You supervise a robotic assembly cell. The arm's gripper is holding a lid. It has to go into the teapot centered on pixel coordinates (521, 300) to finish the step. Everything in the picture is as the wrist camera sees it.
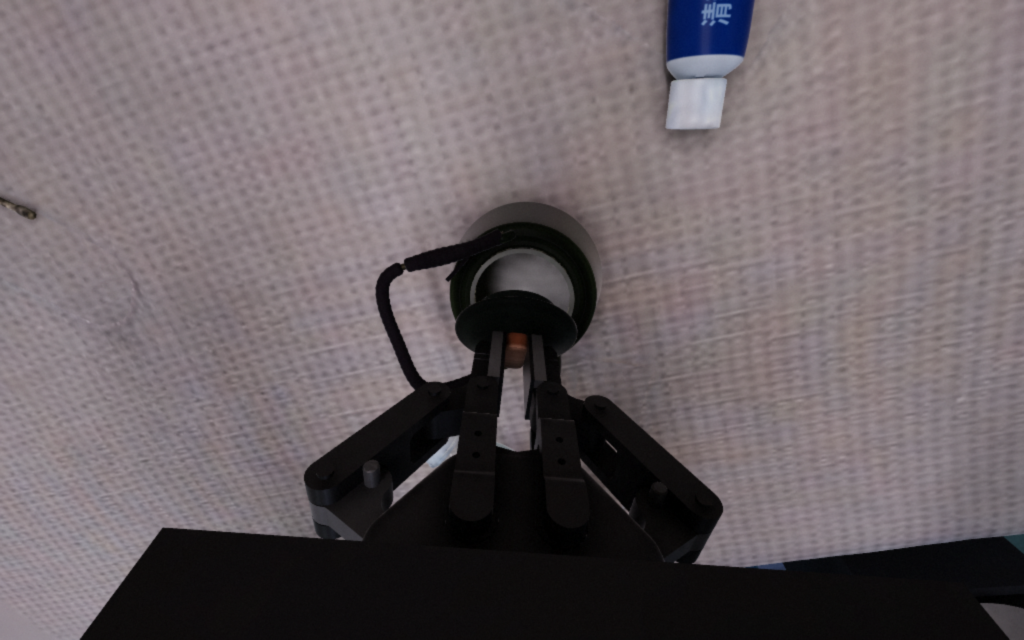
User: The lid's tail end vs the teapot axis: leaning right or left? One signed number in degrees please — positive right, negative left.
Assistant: 7

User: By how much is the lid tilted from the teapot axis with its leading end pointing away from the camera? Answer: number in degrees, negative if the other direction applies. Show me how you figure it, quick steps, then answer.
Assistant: If it were straight, the lid would be seen about 20° from end-on
It's seen about 57° from end-on
Its tail end leans 57 - 20 = 37° farther from the camera, so its leading end points closer to the camera
=> -37
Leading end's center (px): (517, 313)
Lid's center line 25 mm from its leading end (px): (514, 356)
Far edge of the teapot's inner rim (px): (512, 343)
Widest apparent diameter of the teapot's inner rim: 96 px
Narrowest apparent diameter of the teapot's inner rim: 90 px
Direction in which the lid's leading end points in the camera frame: [0.06, -0.85, 0.53]
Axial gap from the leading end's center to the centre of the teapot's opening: 21.8 mm
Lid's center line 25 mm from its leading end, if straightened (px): (513, 331)
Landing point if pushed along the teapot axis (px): (519, 300)
